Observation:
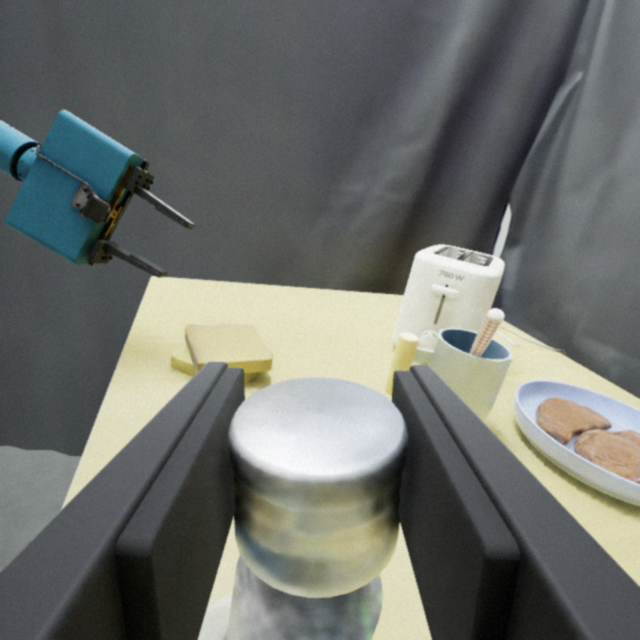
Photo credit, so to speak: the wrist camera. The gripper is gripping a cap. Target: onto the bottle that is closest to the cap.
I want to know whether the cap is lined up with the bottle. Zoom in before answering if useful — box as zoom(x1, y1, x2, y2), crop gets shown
zoom(140, 280, 500, 640)
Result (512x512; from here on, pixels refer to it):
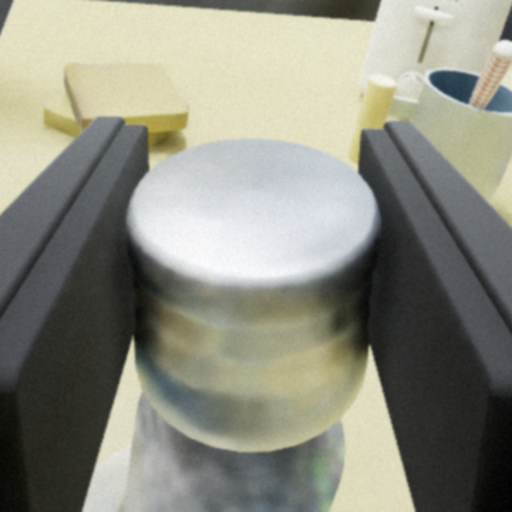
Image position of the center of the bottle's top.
(241, 420)
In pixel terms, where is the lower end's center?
(251, 344)
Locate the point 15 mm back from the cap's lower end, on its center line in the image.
(253, 244)
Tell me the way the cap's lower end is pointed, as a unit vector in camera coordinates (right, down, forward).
[-0.02, 0.95, 0.30]
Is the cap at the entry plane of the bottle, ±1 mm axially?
no
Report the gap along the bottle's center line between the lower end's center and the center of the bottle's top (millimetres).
9.8 mm
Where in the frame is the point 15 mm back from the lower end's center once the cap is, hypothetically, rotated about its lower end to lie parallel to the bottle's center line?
(272, 253)
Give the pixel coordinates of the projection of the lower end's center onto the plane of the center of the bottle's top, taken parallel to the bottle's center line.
(239, 396)
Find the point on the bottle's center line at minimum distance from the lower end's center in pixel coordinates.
(254, 367)
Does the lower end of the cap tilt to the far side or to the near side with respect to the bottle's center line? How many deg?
near side, 3°
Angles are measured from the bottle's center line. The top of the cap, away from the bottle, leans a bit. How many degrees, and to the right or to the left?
9° to the left
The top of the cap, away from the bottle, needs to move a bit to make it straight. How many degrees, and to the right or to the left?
9° to the right
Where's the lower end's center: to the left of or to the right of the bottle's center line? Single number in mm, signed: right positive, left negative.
-1.0
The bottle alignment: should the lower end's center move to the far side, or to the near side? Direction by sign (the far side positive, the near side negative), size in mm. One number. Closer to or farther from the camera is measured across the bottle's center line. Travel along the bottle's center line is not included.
-3.0
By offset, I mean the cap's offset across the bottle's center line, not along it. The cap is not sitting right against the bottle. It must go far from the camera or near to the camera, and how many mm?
Near to the camera, by 3.0 mm.
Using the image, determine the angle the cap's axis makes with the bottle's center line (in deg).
10°
